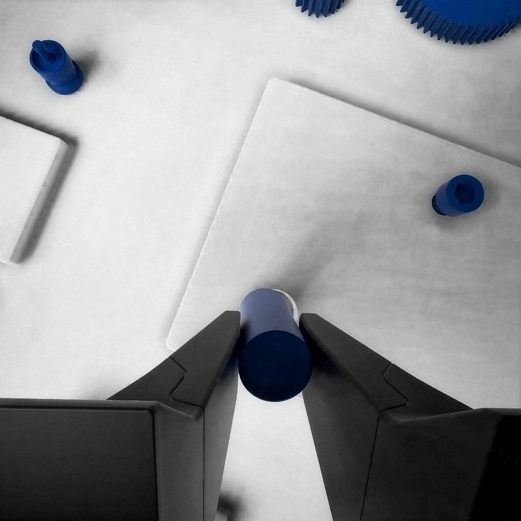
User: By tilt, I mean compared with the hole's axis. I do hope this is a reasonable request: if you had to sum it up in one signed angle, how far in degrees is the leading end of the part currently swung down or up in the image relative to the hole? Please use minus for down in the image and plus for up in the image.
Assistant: +12°

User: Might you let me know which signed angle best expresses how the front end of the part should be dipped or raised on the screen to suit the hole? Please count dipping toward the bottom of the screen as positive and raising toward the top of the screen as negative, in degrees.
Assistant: +12°

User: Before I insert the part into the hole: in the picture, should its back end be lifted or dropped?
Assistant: Lifted

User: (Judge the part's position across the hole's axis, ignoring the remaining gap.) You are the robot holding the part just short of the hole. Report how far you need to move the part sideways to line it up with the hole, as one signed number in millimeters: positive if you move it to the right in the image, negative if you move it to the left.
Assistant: +3 mm

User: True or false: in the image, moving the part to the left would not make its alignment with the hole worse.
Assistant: False

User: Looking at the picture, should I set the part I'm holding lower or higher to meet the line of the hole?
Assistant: lower

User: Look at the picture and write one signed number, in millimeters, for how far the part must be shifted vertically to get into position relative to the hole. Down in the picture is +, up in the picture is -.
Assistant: +1 mm

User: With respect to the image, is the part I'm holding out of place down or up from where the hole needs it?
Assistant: up

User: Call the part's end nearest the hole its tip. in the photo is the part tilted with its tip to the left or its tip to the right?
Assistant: left
